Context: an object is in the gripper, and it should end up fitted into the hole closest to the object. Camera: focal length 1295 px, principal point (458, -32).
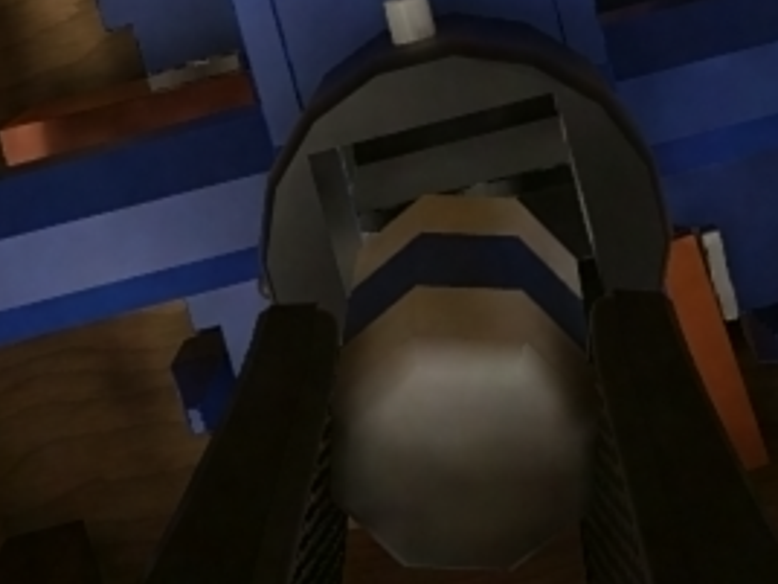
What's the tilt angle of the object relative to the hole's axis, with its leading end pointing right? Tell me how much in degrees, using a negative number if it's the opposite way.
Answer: 0.8

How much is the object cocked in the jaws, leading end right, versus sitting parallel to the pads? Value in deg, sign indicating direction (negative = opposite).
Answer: 0.0

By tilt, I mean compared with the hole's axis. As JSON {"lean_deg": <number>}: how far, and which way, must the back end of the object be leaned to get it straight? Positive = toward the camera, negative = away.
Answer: {"lean_deg": 8.9}

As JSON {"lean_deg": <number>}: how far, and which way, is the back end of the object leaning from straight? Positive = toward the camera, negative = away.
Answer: {"lean_deg": -8.9}

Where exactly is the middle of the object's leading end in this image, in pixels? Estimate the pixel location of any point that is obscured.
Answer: (465, 285)

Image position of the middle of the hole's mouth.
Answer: (465, 252)

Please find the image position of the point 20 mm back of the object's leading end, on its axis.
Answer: (464, 399)

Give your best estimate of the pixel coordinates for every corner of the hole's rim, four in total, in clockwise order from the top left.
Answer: (305, 154), (556, 90), (622, 348), (377, 409)

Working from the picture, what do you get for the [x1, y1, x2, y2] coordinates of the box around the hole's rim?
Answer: [305, 90, 622, 409]

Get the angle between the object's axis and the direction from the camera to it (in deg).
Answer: 29.3

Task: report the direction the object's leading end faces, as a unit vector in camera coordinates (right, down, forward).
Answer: [0.01, -0.27, 0.96]

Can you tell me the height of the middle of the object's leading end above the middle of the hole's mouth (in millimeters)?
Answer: 9

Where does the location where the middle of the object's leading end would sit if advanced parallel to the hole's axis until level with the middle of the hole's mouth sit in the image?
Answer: (464, 256)

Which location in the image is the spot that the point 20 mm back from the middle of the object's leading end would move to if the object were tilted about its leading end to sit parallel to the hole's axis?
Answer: (466, 367)

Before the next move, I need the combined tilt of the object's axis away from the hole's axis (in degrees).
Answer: 8.9
